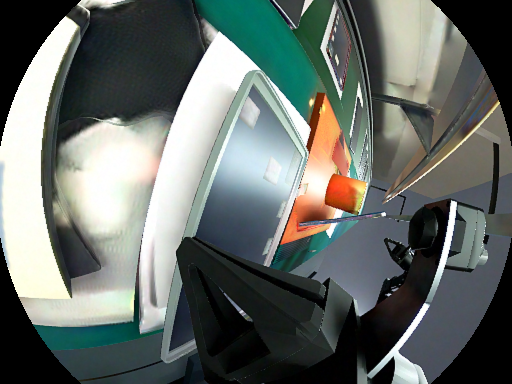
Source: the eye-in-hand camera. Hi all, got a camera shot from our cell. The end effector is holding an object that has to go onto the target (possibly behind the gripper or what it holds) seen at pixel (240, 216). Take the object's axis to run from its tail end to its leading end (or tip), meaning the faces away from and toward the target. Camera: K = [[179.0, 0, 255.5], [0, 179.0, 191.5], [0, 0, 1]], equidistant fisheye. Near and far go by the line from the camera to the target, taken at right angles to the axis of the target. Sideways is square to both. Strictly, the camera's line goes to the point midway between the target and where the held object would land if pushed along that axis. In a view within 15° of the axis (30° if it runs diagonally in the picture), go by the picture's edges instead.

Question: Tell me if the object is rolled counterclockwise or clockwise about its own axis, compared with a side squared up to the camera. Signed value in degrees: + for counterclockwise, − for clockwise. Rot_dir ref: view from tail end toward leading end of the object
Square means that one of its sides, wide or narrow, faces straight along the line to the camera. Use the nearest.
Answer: +17
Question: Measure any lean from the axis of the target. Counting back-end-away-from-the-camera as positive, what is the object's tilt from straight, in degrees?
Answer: 7 degrees
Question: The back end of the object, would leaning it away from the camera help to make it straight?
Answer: No
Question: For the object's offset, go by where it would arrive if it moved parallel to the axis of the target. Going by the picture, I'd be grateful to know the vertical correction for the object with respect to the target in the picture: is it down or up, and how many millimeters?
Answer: Up, 21.5 mm
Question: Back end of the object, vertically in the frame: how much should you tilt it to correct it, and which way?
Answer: 4°, down
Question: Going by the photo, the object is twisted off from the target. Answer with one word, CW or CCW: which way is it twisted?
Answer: CW
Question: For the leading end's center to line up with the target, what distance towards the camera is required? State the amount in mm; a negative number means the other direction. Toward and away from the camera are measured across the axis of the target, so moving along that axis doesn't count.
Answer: -2.2
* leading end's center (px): (245, 242)
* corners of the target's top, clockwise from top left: (216, 29), (311, 129), (254, 291), (140, 335)
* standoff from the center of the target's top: 22.4 mm
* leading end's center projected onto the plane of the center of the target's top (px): (229, 232)
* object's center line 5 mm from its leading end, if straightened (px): (248, 244)
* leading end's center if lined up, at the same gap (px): (256, 224)
